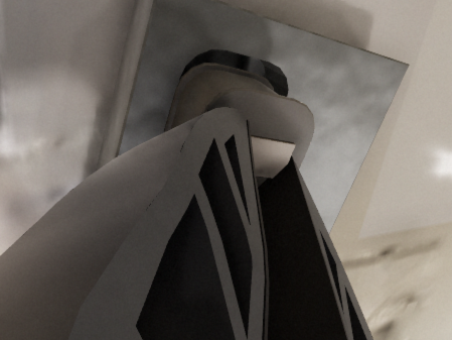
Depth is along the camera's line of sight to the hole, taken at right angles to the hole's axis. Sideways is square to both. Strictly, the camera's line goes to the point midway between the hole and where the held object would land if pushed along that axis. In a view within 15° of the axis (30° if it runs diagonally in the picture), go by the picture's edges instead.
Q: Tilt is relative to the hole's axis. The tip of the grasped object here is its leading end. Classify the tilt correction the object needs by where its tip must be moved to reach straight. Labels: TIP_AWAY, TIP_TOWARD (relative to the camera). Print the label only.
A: TIP_TOWARD
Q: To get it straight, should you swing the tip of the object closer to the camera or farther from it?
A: closer
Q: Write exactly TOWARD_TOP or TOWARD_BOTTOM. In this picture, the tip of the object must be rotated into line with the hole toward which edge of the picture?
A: TOWARD_BOTTOM
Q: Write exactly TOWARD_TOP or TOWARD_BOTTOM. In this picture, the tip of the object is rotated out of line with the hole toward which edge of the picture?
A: TOWARD_TOP
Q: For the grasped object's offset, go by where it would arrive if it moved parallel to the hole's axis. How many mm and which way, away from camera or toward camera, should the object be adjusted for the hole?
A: 2.0 mm away from the camera.
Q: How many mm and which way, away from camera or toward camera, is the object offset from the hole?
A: 2.0 mm toward the camera.
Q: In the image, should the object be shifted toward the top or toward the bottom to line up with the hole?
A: Toward the top
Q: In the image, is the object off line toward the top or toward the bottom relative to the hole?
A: Toward the bottom
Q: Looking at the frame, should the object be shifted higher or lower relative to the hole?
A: Higher
